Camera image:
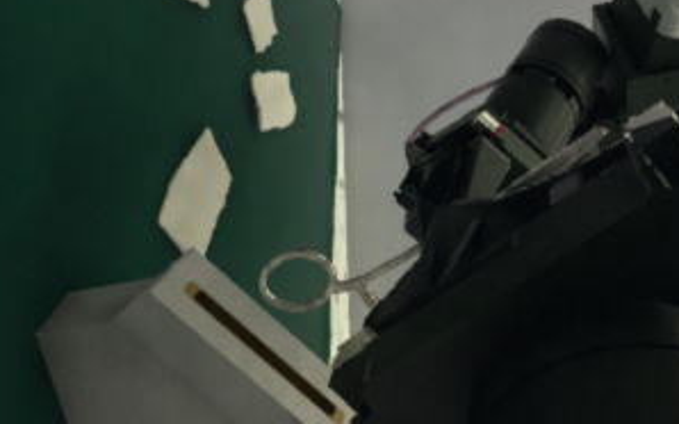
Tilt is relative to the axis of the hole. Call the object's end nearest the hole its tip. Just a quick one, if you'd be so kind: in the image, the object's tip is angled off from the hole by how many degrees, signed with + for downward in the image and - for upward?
+10°

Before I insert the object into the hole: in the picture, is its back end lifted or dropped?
Lifted

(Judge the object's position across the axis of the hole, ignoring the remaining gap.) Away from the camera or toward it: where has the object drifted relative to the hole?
Away from it

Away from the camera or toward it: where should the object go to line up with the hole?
Toward it

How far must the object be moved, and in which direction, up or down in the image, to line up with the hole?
4 mm up

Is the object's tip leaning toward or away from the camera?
It's leaning toward the camera.

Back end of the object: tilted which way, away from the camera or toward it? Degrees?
Away from the camera, 26°
